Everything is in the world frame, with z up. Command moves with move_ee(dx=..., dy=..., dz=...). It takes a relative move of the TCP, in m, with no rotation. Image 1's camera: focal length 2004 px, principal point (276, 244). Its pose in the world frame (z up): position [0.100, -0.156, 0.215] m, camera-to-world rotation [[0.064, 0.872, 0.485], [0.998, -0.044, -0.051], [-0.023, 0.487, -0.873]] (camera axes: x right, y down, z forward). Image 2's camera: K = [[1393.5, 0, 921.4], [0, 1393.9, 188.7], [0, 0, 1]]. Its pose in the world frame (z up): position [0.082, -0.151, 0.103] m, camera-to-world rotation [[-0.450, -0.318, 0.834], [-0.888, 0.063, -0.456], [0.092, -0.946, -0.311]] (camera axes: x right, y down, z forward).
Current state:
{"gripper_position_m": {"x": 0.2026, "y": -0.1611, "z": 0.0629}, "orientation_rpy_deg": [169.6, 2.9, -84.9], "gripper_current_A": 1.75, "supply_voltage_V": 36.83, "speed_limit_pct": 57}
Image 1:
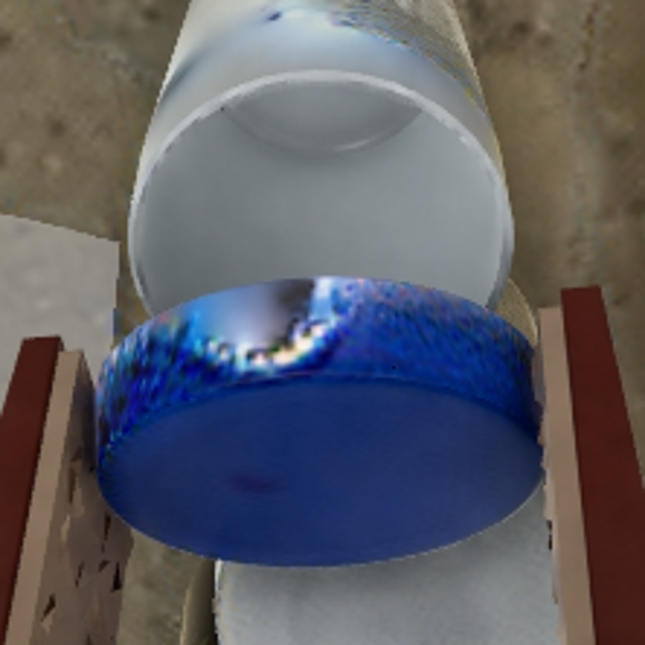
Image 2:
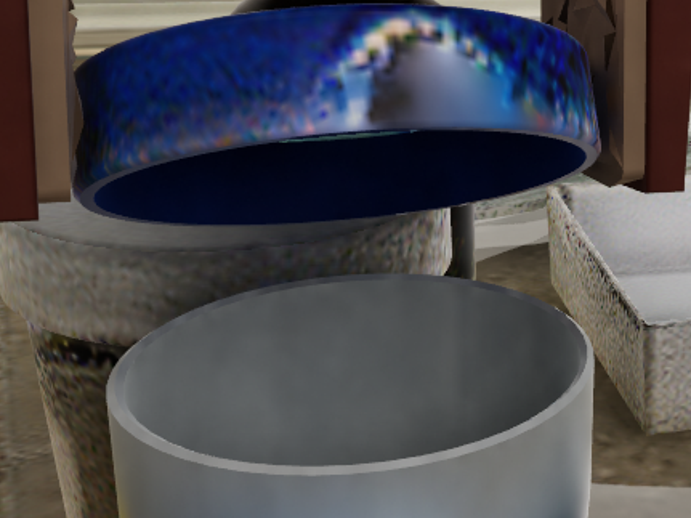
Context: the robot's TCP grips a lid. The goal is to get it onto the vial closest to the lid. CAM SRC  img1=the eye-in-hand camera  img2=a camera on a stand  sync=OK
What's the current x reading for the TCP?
0.2026

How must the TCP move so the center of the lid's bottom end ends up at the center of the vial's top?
move_ee(dx=-0.0075, dy=0.0005, dz=-0.0124)
